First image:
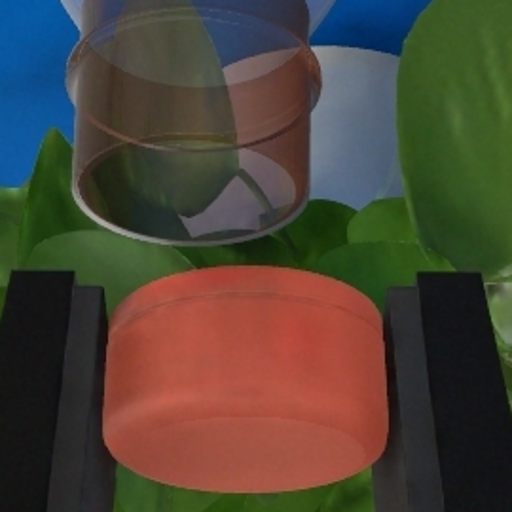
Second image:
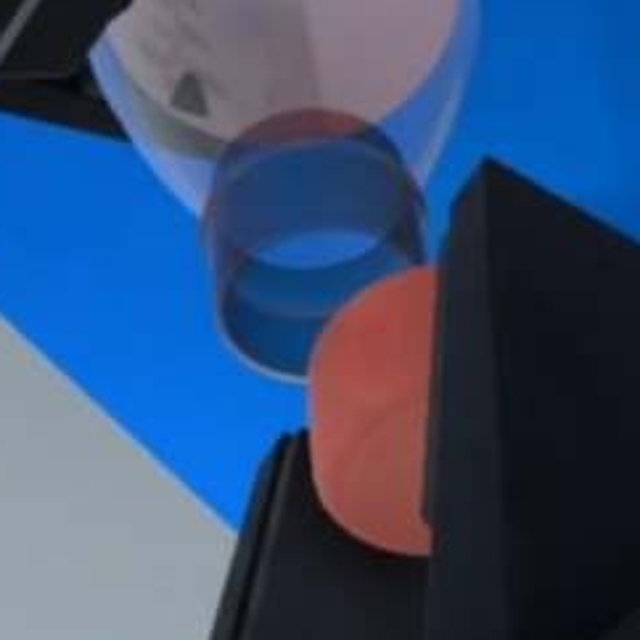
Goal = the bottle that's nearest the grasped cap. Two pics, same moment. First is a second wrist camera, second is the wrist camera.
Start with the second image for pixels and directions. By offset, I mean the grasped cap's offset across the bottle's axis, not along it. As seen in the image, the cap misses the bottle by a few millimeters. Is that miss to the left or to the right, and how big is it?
To the right, 11.7 mm

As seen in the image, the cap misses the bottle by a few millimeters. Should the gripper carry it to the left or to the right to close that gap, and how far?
To the left, 11.7 mm

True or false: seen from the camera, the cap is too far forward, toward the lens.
False
